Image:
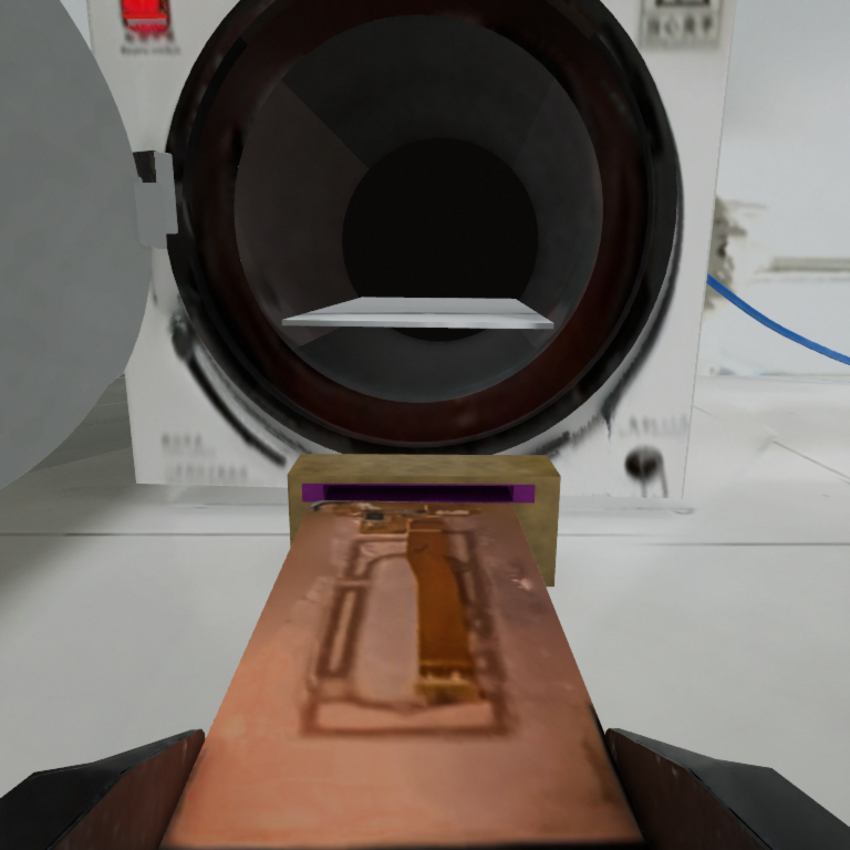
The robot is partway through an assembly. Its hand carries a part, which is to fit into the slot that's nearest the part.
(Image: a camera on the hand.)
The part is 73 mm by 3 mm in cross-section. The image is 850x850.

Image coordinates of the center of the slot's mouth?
(418, 493)
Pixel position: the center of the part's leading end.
(412, 505)
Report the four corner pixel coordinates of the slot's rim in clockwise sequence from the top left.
(323, 485), (513, 486), (513, 501), (323, 500)
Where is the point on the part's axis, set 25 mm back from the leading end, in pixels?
(411, 533)
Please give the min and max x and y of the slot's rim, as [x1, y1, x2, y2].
[323, 485, 513, 501]
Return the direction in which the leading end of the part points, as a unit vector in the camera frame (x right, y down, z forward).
[-0.01, -0.24, 0.97]
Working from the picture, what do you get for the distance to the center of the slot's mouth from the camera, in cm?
26.1 cm
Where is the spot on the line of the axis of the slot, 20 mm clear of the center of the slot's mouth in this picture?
(418, 511)
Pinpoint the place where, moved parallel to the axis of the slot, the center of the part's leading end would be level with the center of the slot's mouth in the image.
(413, 482)
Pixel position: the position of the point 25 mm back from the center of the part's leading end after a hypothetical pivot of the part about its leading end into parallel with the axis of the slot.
(411, 533)
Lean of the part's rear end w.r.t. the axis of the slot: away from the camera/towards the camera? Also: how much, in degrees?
0°
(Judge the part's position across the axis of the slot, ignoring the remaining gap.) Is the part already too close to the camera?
Yes
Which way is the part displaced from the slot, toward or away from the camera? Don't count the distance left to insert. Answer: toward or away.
toward
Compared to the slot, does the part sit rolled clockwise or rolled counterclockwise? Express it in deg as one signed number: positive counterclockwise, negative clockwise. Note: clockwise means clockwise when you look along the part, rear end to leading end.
-1
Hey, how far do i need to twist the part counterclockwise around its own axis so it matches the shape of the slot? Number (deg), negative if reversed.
1
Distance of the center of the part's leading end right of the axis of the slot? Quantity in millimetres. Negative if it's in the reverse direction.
-2.3
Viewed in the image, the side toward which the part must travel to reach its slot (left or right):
Right
